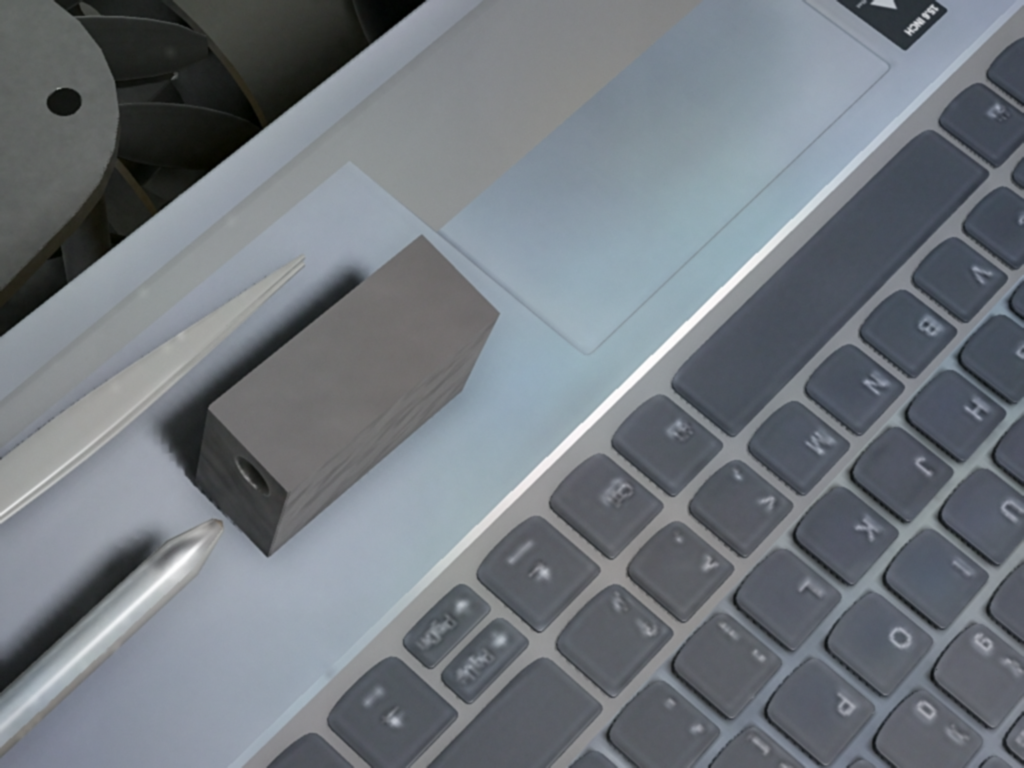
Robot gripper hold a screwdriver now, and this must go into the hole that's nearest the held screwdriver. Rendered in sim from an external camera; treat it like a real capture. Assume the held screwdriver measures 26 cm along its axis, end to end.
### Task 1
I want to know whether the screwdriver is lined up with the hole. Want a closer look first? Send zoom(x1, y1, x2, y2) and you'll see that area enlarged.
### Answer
zoom(0, 380, 290, 670)
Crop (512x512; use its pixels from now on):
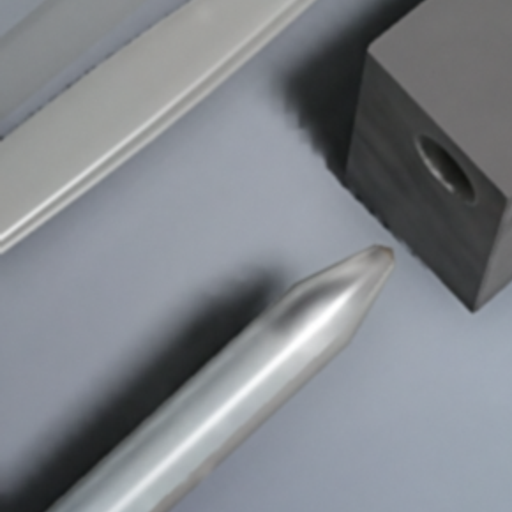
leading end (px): (392, 248)
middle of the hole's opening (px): (445, 168)
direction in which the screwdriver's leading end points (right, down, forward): [0.71, -0.67, 0.23]
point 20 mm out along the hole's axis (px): (291, 297)
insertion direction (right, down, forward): [0.69, -0.60, 0.40]
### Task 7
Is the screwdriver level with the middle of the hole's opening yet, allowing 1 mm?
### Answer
no
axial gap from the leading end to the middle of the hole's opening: 11.8 mm
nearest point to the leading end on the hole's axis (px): (355, 243)
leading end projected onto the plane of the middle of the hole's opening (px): (484, 171)
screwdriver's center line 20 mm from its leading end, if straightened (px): (231, 384)
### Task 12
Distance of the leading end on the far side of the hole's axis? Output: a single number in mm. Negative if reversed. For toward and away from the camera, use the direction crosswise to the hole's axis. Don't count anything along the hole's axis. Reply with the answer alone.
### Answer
-9.8
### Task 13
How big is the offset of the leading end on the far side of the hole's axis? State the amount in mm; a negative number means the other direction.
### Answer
-9.8
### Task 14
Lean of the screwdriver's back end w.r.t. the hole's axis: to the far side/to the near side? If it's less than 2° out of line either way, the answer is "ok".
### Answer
far side
